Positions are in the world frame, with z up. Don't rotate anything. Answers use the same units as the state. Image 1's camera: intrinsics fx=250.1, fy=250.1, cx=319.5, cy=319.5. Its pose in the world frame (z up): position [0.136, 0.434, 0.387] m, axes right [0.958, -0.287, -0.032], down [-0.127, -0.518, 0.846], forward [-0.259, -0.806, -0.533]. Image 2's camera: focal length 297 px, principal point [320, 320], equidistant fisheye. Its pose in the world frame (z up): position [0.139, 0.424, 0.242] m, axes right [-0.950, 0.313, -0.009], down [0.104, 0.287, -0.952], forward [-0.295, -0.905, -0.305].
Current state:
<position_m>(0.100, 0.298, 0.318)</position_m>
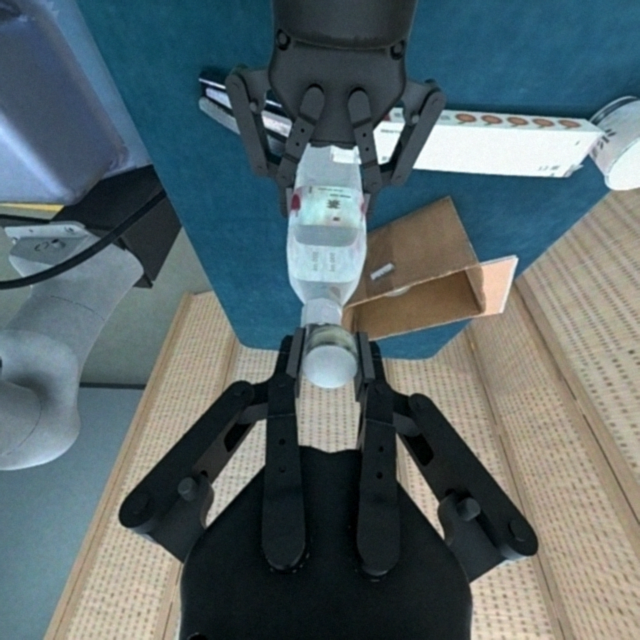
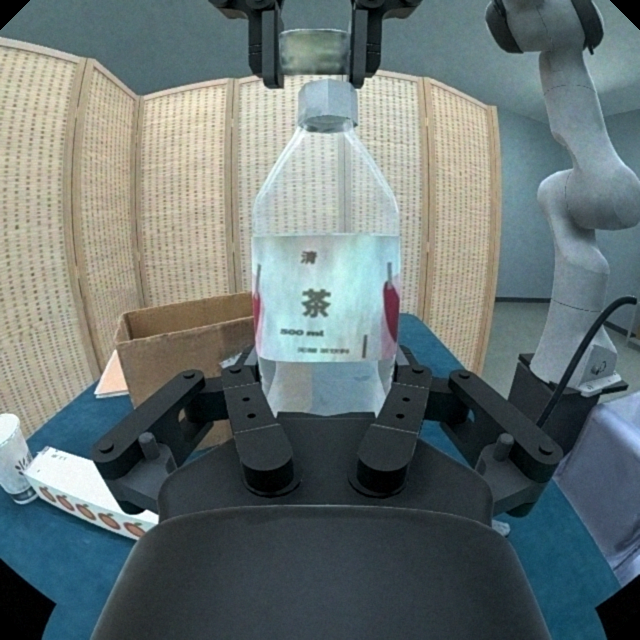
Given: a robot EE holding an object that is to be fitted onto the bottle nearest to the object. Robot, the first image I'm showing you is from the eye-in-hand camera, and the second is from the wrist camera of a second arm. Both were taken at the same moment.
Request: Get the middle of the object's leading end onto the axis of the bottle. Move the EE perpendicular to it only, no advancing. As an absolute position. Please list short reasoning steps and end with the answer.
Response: Now at (0.100, 0.298, 0.318)
Move by (-0.006, 0.002, 0.000)
x: 0.100 - 0.006 = 0.094
y: 0.298 + 0.002 = 0.300
z: 0.318 + 0.000 = 0.318
Final answer: (0.094, 0.300, 0.318)

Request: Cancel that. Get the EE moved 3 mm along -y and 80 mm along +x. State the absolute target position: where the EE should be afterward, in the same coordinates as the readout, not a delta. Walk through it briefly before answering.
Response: Now at (0.100, 0.298, 0.318)
Move by (0.080, -0.003, 0.000)
x: 0.100 + 0.080 = 0.180
y: 0.298 - 0.003 = 0.295
z: 0.318 + 0.000 = 0.318
Final answer: (0.180, 0.295, 0.318)
